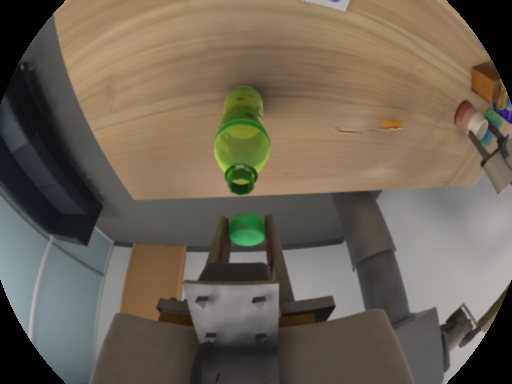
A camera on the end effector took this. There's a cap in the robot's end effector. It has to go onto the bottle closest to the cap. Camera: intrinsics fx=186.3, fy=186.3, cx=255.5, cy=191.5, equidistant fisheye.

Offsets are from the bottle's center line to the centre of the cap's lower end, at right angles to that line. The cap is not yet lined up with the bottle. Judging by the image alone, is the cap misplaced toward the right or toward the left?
Toward the right
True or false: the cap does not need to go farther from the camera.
True
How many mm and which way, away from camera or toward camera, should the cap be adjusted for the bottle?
10 mm toward the camera.
